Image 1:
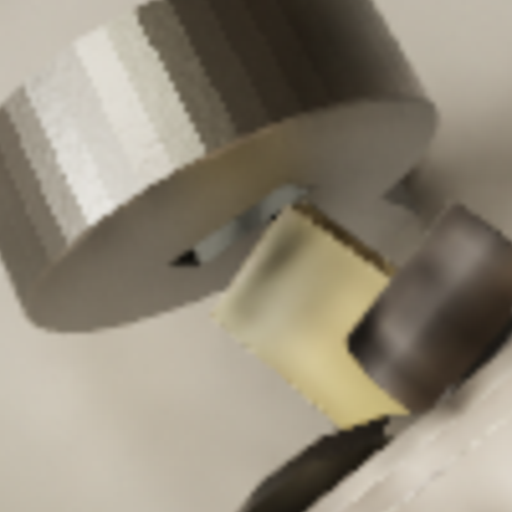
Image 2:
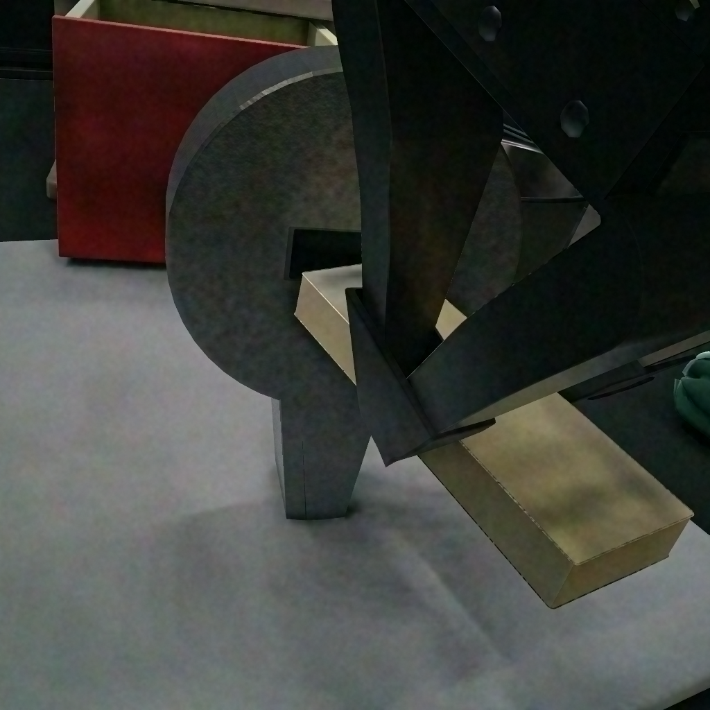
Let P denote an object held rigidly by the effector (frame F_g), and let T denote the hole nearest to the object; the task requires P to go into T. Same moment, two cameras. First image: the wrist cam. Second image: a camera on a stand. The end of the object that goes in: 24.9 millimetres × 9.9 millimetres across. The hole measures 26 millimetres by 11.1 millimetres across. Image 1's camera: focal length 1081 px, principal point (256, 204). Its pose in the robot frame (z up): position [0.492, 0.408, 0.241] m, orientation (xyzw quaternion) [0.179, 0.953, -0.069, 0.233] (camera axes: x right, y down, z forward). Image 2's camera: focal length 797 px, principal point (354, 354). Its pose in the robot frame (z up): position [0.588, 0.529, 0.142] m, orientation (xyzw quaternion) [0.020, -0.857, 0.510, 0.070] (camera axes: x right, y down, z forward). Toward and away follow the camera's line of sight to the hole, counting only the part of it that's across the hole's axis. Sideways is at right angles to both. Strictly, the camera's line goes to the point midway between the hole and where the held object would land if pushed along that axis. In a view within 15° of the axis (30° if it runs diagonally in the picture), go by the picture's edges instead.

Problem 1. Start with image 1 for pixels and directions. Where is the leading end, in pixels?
(257, 257)
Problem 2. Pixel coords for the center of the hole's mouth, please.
(239, 227)
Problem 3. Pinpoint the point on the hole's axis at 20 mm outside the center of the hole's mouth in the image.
(292, 331)
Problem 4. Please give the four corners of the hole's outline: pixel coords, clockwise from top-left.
(166, 265), (283, 185), (313, 189), (200, 265)
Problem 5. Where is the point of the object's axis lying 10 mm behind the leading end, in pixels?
(302, 293)
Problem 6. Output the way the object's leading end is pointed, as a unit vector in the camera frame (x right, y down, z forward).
[-0.76, -0.59, 0.28]
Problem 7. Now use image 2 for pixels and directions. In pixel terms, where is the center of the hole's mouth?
(351, 256)
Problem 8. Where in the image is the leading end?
(346, 284)
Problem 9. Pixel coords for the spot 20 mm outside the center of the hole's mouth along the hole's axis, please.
(372, 297)
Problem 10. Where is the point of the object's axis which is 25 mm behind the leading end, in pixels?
(415, 353)
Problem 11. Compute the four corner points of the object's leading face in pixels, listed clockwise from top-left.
(300, 271), (398, 257), (388, 296), (292, 313)
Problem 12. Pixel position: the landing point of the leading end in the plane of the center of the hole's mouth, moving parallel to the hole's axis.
(342, 275)
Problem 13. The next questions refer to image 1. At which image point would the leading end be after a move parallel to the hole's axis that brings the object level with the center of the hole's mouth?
(245, 232)
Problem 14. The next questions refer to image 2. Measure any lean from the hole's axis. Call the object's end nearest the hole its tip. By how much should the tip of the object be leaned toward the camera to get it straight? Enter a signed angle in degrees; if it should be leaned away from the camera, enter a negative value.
-19°
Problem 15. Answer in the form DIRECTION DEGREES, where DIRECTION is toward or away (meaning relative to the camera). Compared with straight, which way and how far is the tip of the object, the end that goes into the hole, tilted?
toward 19
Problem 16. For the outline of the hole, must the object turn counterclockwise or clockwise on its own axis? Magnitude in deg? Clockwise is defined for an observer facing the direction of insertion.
1 deg counterclockwise
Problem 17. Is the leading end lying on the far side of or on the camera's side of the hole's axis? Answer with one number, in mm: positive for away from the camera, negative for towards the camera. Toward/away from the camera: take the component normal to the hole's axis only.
2.9
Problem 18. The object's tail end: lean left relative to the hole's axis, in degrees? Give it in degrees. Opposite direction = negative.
-15
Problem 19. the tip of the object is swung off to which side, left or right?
left
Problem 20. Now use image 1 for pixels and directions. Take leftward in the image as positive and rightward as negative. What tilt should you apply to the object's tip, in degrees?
-24°
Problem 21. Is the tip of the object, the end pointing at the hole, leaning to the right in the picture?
No
